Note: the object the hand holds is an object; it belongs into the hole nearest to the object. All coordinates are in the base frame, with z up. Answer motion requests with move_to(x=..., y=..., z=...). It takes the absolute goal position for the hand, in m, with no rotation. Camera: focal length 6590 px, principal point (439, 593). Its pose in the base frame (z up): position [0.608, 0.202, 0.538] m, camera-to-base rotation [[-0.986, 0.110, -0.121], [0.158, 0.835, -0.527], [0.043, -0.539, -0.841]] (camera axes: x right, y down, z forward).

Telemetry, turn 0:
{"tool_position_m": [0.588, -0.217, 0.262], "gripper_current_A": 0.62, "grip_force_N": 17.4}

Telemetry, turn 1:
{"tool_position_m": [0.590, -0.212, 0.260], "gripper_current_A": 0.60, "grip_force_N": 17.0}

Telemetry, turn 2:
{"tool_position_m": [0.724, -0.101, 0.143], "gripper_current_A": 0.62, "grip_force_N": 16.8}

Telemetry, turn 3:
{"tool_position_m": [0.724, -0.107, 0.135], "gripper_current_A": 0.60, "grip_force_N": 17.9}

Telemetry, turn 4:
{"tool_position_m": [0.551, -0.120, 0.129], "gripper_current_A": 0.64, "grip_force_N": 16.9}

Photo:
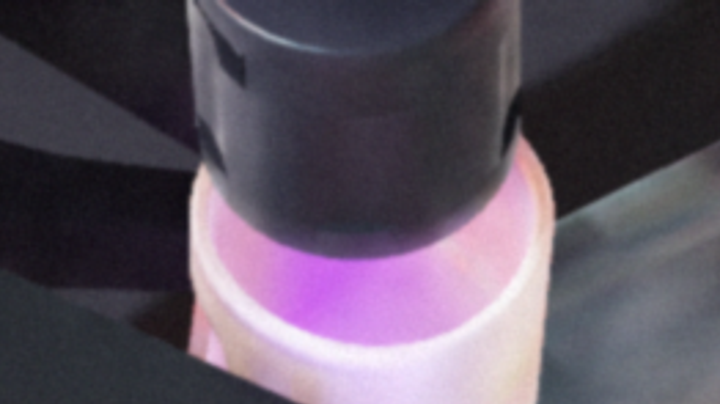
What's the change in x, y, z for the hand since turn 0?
[-0.037, 0.097, -0.133]
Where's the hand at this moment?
[0.551, -0.120, 0.129]
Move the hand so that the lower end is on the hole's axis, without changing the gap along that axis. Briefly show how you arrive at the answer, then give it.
Now at [0.551, -0.120, 0.129]
Move by [-0.001, 0.002, 0.000]
x: 0.551 - 0.001 = 0.550
y: -0.120 + 0.002 = -0.118
z: 0.129 + 0.000 = 0.129
Final answer: move_to(x=0.550, y=-0.118, z=0.129)
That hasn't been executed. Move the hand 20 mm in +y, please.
move_to(x=0.551, y=-0.100, z=0.129)
